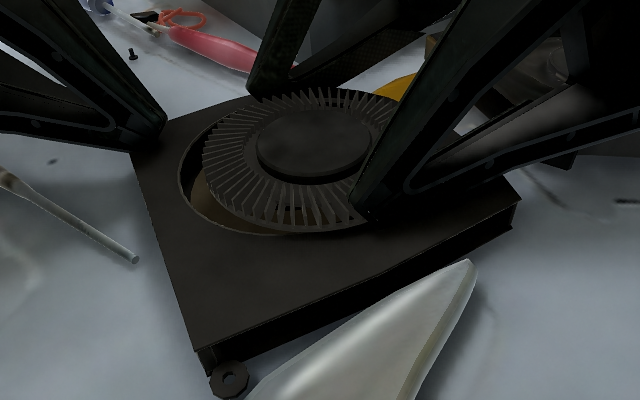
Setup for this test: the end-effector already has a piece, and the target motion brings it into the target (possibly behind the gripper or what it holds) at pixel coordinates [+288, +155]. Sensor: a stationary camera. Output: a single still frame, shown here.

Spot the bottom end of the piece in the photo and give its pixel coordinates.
x=314, y=154
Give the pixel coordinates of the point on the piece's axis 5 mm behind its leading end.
x=313, y=139
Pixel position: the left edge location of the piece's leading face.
x=205, y=165
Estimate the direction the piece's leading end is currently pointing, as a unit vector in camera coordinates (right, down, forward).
[0.05, 0.75, 0.66]
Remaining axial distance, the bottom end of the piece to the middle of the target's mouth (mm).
2.2 mm
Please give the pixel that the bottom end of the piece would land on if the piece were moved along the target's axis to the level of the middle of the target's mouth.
x=315, y=161
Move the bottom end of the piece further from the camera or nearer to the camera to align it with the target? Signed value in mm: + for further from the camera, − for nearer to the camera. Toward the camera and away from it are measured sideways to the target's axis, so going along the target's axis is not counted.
4.0
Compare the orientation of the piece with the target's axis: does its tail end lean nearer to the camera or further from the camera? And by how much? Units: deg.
Further, 1 deg
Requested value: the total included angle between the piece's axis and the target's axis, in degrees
2 deg
